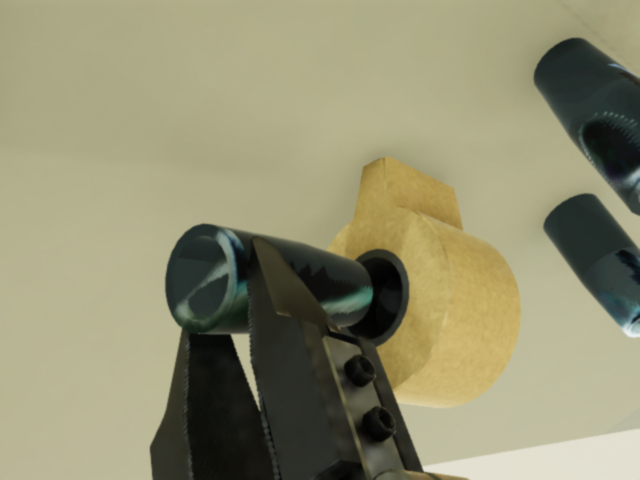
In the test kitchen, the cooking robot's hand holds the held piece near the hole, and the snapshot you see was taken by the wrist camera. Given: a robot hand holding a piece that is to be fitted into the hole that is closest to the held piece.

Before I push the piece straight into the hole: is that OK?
Not yet. Swing the piece's back end 6° toward the top of the picture and 11° away from the viewer, pivoting on its leading end. Shift the piece 2.4 mm toward the viewer. Then push it straight in.

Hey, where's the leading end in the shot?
[344, 292]

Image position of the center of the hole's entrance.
[370, 297]

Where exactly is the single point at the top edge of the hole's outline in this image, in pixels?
[381, 257]

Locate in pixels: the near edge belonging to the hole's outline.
[400, 306]

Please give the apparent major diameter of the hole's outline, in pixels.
84

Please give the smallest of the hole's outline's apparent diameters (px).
59

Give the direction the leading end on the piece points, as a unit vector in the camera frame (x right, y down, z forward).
[0.63, 0.12, 0.77]

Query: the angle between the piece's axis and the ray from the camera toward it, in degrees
37

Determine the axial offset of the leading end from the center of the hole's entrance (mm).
7.8

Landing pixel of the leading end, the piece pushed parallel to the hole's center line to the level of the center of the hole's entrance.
[364, 297]

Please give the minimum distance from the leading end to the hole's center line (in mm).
2.5

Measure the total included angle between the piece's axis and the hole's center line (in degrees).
13
